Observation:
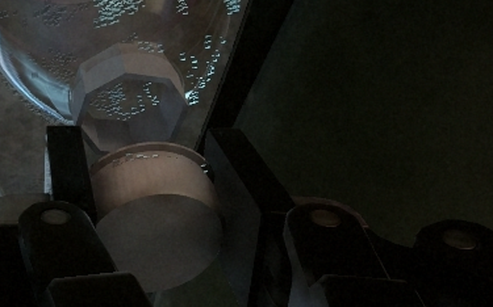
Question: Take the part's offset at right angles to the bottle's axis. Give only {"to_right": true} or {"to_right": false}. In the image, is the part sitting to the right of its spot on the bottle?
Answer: {"to_right": false}

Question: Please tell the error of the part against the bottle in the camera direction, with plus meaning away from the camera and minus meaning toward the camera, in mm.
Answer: +7.4 mm

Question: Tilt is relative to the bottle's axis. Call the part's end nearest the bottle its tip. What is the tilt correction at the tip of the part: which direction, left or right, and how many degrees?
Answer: Right, 2°

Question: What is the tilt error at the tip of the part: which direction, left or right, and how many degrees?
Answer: Left, 2°

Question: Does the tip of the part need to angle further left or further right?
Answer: Further right

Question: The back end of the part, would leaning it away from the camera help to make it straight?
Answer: Yes
